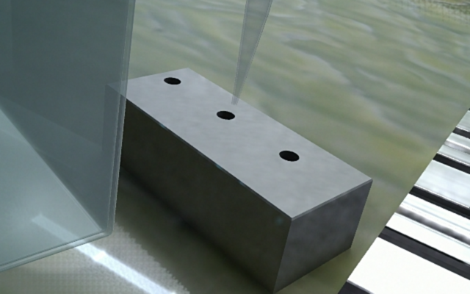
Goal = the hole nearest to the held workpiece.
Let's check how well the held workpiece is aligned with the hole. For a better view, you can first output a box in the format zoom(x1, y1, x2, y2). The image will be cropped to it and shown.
zoom(150, 20, 300, 170)
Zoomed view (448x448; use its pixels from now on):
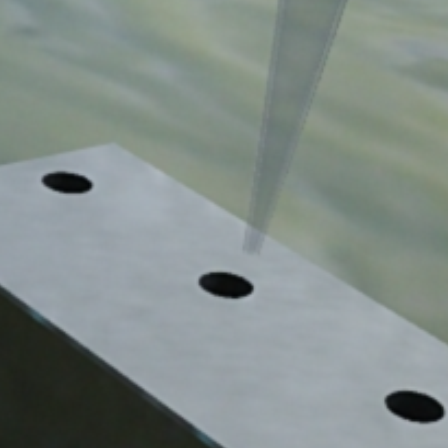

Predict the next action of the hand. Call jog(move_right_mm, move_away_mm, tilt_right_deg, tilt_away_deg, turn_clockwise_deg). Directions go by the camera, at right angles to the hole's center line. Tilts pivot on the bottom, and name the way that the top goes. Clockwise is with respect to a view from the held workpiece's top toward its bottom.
jog(-2.4, 6.2, -4, -4, 0)
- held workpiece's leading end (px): (250, 253)
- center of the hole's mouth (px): (226, 285)
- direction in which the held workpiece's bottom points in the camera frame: [-0.22, 0.87, 0.43]
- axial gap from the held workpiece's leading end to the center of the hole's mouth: 7.9 mm
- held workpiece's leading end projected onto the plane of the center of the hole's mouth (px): (240, 310)
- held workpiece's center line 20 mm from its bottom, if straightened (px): (277, 100)
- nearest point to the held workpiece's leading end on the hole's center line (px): (235, 229)
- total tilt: 5°
